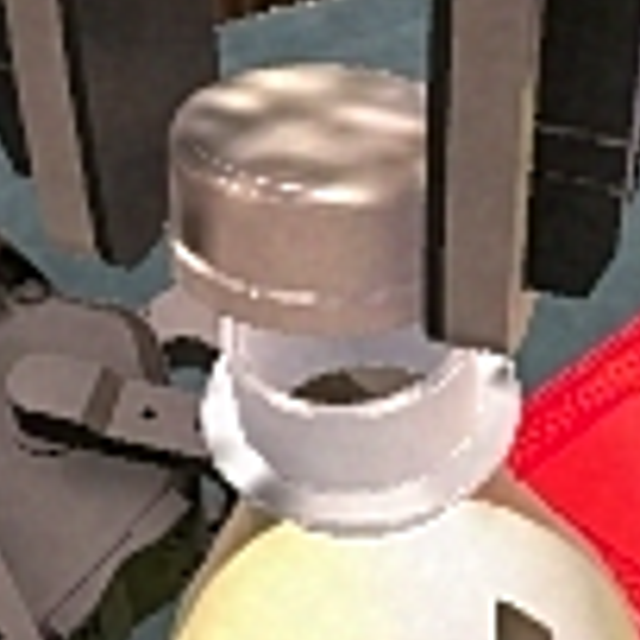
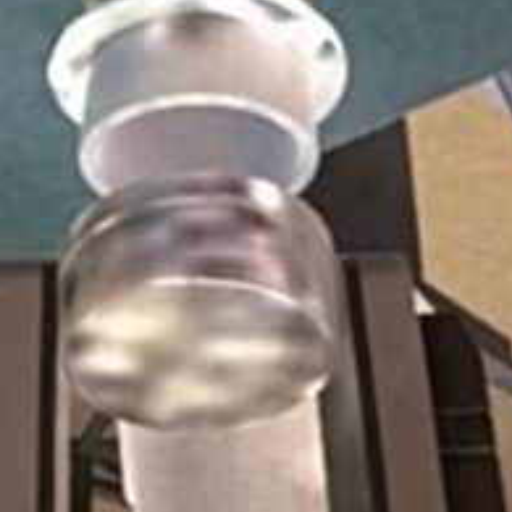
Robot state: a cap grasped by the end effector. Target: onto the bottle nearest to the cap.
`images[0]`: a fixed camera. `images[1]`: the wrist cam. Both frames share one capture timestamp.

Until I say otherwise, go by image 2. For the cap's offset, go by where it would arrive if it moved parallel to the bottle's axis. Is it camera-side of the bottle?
No.

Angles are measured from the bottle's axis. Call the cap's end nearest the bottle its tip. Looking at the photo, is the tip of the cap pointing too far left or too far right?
It's pointing too far left.

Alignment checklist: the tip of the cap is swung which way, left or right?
left

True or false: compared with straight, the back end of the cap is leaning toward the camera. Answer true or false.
true

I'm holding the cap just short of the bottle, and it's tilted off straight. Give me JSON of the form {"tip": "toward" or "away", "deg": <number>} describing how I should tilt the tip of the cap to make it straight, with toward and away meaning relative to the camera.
{"tip": "toward", "deg": 12}
